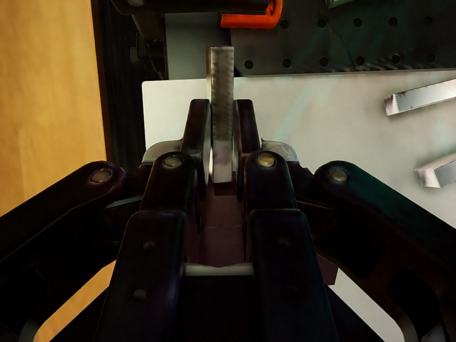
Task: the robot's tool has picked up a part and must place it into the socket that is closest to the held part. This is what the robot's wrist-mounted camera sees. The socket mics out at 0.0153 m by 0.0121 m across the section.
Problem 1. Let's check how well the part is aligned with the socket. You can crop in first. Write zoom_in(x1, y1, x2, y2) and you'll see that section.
zoom_in(140, 80, 270, 210)
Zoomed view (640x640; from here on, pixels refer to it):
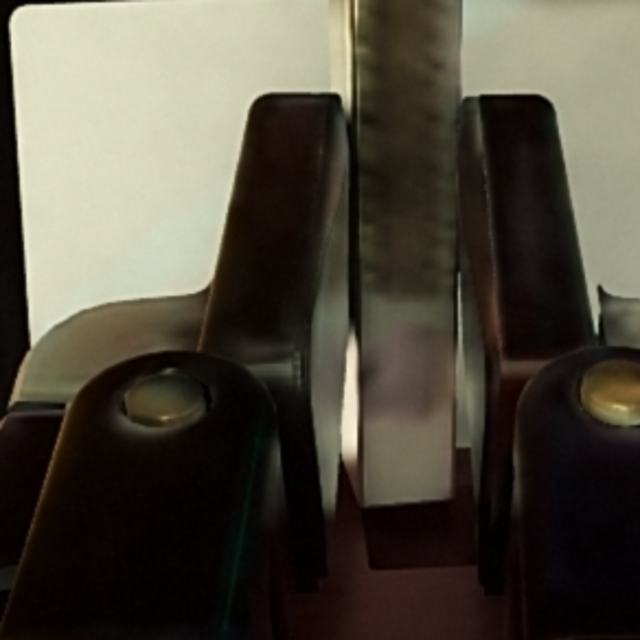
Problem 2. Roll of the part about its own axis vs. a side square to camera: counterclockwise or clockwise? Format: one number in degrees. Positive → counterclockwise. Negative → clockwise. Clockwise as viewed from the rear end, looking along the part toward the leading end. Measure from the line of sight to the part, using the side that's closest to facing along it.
+10
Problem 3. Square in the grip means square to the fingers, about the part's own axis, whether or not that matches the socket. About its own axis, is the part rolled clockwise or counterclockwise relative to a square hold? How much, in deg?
Counterclockwise, 11 degrees
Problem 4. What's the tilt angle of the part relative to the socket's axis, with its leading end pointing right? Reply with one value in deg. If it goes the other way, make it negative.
0
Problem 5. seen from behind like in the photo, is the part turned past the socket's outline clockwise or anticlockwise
anticlockwise
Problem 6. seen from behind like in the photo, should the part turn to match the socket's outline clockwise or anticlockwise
clockwise
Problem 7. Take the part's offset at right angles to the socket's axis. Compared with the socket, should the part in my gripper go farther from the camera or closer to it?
It should go closer to the camera.
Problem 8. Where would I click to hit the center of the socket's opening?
(429, 525)
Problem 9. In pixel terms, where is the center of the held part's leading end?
(397, 481)
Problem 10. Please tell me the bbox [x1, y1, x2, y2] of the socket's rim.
[358, 483, 507, 571]
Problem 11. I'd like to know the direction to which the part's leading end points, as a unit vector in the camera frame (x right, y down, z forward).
[0.00, 0.90, 0.44]
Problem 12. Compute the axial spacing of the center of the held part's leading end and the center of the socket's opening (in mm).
1.4 mm
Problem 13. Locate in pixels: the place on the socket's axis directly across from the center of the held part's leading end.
(429, 512)
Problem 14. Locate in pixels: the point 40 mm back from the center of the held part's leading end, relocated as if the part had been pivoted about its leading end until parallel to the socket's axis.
(393, 56)
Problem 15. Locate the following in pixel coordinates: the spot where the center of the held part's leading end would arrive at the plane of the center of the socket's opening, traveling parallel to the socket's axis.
(397, 494)
